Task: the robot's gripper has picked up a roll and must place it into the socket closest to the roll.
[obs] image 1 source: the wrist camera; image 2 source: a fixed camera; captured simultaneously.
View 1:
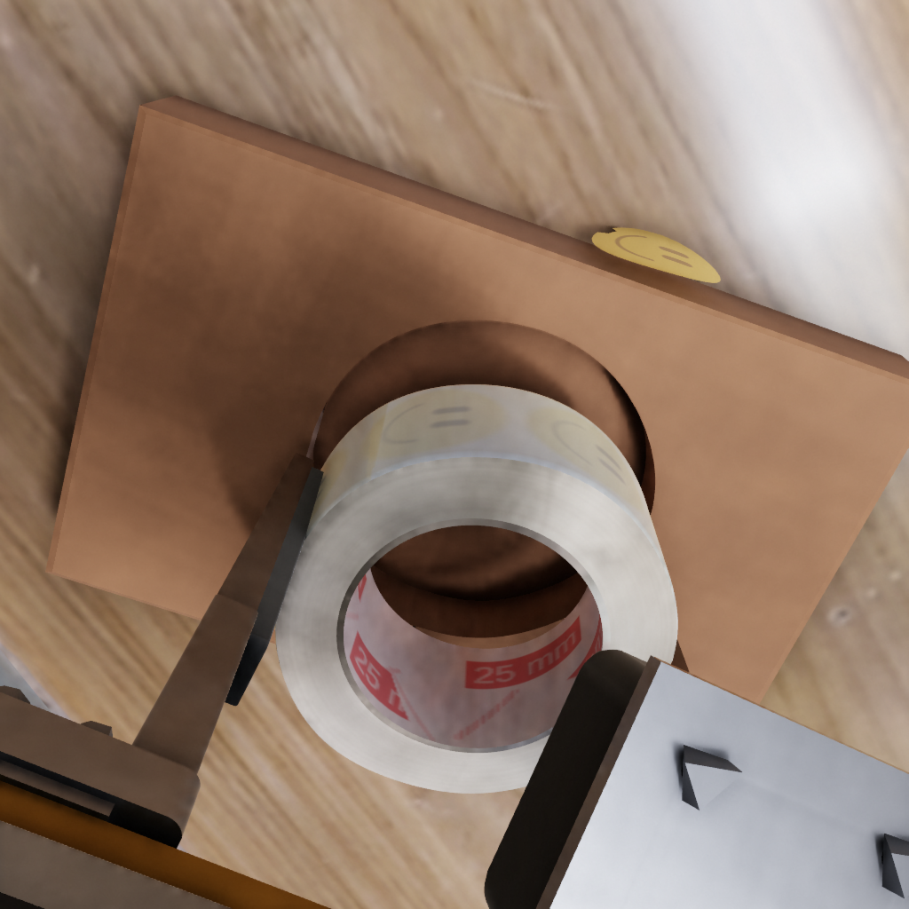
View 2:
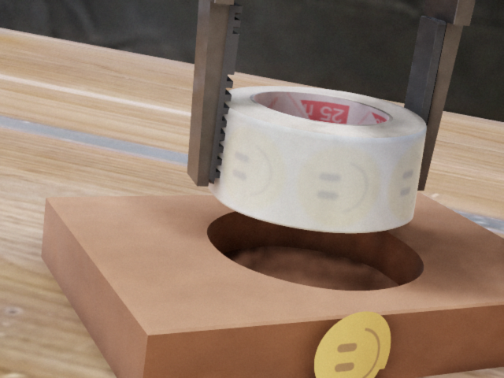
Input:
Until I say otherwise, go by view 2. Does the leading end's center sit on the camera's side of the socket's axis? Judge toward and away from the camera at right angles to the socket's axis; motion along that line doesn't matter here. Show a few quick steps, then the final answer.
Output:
View 2: leading end at (310, 198), socket at (316, 244)
View 1: leading end at (473, 546), socket at (475, 489)
Let g be the gap along the axis, d the offset away from view 2's camera, and s the offset to the right in view 2
s ≈ -4.1 mm
In view 2 it looks 14.3 mm out along the axis: 0.94 g + 0.34 d = 14.3
In view 1 it looks 0.4 mm across the axis (right is positive): -0.75 d - 0.66 s = 0.4
Solving: g = 14.1 mm, d = 3.1 mm
Answer: no
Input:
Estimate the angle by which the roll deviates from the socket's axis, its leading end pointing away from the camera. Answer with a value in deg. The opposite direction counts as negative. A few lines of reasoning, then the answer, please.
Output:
If it were straight, the roll would be seen about 73° from end-on
It's seen about 74° from end-on
Its rear end leans 74 - 73 = 1° away from the camera, so its leading end points towards the camera
Answer: -1
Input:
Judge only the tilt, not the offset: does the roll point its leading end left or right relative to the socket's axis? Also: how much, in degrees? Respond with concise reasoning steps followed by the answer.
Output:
Leading end at (310, 198)
30 mm back along its center line: (323, 107)
If it were straight, that would be at (326, 108)
The difference has a component of 2.7 px left
At about 3.2 px/mm, that's 2.7 / 3.2 = 0.8 mm
Its rear end leans asin(0.8 / 30) = 2° that way, so its leading end points right
Answer: right, 2°
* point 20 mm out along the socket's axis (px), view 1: (471, 536)
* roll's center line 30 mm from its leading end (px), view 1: (468, 639)
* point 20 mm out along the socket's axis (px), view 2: (326, 186)
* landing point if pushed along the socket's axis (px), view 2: (304, 239)
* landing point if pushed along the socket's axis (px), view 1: (475, 512)
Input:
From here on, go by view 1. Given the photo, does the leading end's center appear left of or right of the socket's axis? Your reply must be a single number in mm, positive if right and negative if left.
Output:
0.4
